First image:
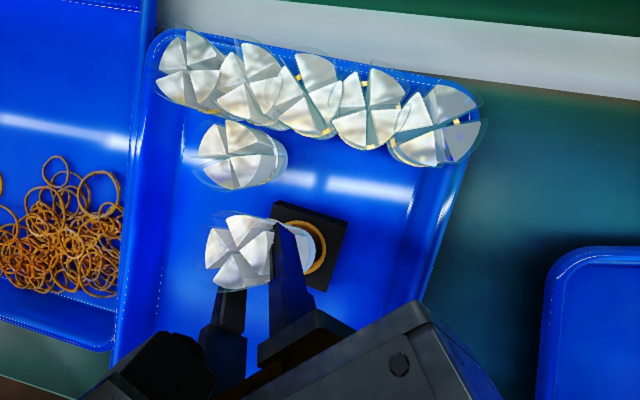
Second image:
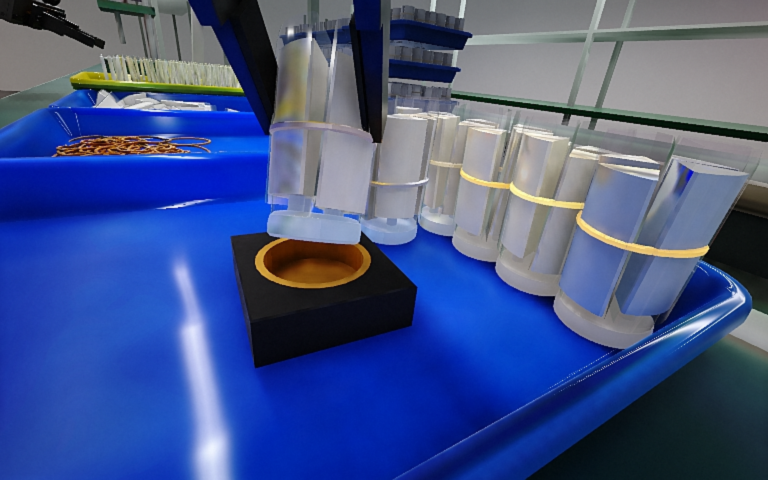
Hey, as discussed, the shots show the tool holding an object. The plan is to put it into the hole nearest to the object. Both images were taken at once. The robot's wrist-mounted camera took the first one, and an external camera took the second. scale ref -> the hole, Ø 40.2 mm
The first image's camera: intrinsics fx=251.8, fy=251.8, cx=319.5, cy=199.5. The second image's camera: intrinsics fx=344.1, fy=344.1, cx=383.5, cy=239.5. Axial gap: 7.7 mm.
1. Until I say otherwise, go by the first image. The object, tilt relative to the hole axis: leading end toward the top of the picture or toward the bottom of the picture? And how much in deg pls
down, 18°
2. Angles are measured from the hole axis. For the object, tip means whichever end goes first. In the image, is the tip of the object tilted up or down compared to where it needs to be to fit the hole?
down
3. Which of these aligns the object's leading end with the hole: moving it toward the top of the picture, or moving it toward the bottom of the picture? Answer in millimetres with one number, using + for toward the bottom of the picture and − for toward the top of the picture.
0.0
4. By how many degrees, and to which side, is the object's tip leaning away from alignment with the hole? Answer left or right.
16 degrees, right
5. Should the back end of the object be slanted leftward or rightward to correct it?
It should be slanted rightward.
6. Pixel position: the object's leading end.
[295, 251]
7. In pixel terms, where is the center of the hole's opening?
[298, 248]
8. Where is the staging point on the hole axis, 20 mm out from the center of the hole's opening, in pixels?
[291, 256]
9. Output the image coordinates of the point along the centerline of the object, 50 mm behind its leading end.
[254, 250]
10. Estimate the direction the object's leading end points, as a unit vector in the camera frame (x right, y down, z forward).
[0.41, 0.19, 0.89]
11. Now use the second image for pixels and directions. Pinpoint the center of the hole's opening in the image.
[314, 256]
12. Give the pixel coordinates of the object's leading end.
[314, 239]
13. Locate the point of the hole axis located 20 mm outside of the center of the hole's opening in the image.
[314, 211]
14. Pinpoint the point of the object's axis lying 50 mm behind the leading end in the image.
[327, 114]
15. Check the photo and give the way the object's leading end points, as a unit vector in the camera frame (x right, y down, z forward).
[-0.11, 0.99, 0.02]
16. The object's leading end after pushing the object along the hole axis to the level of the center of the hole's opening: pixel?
[314, 256]
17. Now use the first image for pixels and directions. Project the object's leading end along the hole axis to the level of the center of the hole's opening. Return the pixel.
[297, 248]
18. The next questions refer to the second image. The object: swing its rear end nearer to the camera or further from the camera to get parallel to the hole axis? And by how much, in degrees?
nearer, 23°
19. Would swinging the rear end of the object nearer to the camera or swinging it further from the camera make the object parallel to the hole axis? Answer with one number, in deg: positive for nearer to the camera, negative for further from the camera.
23
